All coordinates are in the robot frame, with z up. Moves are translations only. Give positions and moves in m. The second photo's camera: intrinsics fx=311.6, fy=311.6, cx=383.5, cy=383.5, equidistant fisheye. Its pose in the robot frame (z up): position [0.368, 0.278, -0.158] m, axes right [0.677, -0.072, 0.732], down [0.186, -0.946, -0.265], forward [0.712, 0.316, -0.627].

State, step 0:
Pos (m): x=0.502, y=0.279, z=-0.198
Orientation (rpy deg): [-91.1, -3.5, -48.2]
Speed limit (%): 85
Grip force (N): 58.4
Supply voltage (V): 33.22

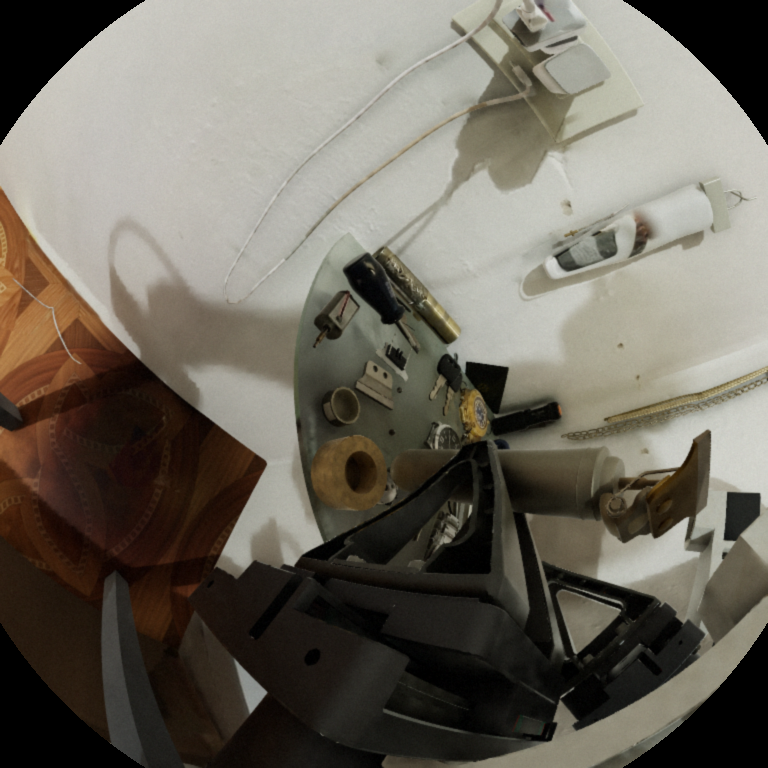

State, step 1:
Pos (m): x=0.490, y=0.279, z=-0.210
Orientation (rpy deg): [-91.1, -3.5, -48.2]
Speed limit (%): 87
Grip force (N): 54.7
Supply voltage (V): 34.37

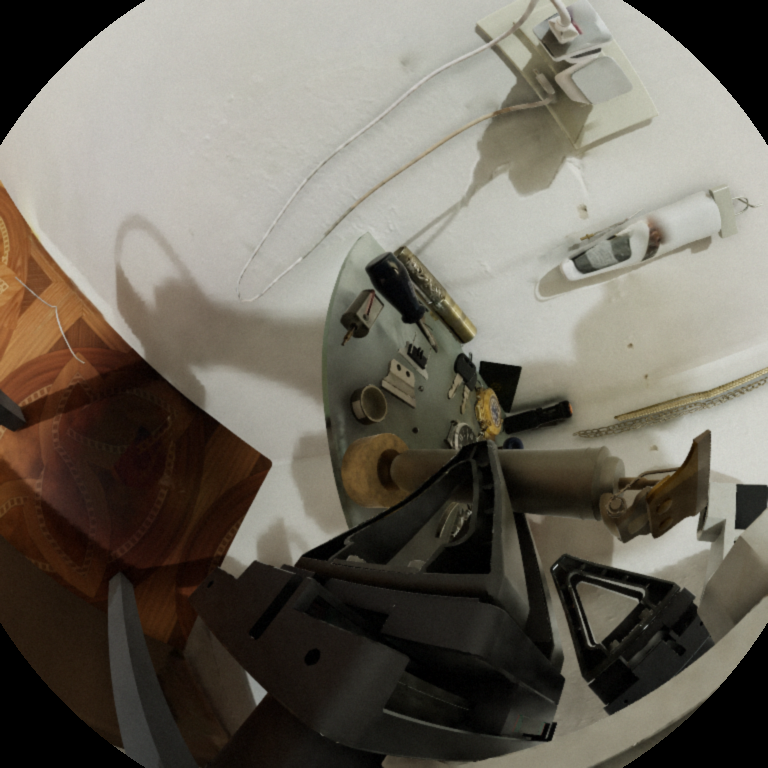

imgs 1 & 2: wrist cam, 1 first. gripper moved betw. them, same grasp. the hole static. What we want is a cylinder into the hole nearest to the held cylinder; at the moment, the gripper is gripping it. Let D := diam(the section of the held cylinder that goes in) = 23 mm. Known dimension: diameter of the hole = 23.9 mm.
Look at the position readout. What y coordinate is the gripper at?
0.279
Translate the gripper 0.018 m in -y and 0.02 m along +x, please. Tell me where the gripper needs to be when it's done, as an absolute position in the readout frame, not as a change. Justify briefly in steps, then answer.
Now at x=0.490, y=0.279, z=-0.210
Move by x=0.020, y=-0.018, z=0.000
x: 0.490 + 0.020 = 0.510
y: 0.279 - 0.018 = 0.261
z: -0.210 + 0.000 = -0.210
Final answer: x=0.510, y=0.261, z=-0.210
